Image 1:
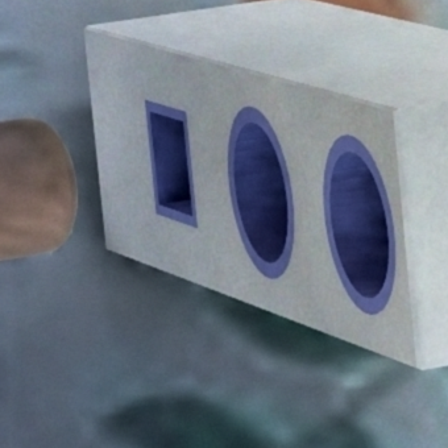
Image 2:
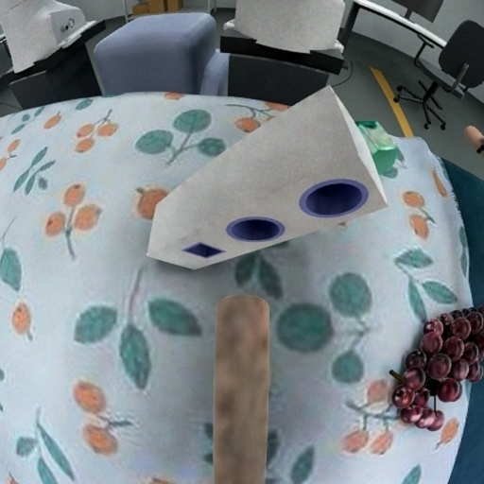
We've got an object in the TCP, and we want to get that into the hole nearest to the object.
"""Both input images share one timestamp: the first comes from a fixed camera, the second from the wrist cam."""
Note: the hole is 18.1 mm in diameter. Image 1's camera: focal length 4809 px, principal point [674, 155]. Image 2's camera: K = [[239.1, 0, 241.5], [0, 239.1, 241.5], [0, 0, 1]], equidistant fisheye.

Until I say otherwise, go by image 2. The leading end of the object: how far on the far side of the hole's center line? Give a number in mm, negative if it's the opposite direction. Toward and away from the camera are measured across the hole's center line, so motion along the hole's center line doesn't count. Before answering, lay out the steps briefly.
Image 2: leading end at [243, 295], hole at [255, 230]
Image 1: leading end at [69, 180], hole at [260, 192]
Let g be the gap along the axis, d the offset away from image 2's camera, and s the offset to the right in image 2
s ≈ -4.2 mm
In image 2 it looks 21.0 mm out along the axis: 0.9 g + 0.43 d + 0.01 s = 21.0
In image 1 it looks -5.4 mm across the axis (down is positive): 0.6 d + 0.8 s = -5.4
Solving: g = 25.0 mm, d = -3.4 mm
Final answer: -3.4

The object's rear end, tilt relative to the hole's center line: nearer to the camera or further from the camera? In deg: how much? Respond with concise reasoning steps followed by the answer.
Leading end at [243, 295]
50 mm back along its center line: [240, 440]
If it were straight, that would be at [240, 440]
The difference has a component of 0.0 px further from the camera
At about 1.17 px/mm, that's 0.0 / 1.17 = 0.0 mm
Its rear end leans asin(0.0 / 50) = 0° that way
Final answer: 0 degrees

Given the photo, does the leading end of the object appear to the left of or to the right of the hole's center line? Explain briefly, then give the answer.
Leading end at [243, 295], hole at [255, 230]
Gap along the axis ≈ 24.9 mm
Pushed straight in, it lands at [244, 226]
Its miss has a component of 11.4 px to the left
Scale that way ≈ 2.7 px/mm
Offset = 11.4 / 2.7 = 4.2 mm
Final answer: left
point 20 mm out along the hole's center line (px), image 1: [112, 216]
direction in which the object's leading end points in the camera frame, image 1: [0.89, -0.14, 0.43]
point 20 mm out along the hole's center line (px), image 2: [255, 283]
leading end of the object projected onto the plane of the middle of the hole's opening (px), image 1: [254, 151]
